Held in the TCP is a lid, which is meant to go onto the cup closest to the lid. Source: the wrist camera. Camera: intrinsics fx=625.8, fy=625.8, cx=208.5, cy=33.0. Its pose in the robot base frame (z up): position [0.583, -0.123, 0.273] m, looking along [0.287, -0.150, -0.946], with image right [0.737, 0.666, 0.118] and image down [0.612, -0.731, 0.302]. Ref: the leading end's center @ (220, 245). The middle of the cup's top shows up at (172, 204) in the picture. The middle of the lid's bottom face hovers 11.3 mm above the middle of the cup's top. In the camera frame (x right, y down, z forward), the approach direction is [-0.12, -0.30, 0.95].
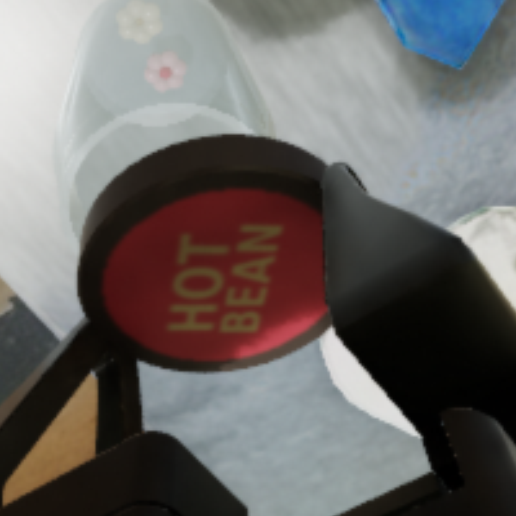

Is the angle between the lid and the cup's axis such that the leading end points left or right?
Right
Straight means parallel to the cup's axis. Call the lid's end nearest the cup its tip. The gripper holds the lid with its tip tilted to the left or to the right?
The tip is tilted to the right.
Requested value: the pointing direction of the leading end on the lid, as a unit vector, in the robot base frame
[-0.12, 0.14, -0.98]
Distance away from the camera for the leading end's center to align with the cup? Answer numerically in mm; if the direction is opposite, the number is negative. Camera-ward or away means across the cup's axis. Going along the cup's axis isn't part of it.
-7.2
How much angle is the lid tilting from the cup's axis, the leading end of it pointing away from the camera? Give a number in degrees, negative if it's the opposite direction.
-10
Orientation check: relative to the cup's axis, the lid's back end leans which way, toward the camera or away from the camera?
Away
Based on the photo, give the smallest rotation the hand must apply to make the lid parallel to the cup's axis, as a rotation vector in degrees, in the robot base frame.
[-8, -7, 0]
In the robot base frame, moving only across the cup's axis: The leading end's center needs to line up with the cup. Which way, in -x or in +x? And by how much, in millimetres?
-x, 12.5 mm
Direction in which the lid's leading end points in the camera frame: [-0.11, -0.47, 0.88]
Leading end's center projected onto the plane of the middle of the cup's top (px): (214, 220)
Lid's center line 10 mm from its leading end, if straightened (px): (226, 271)
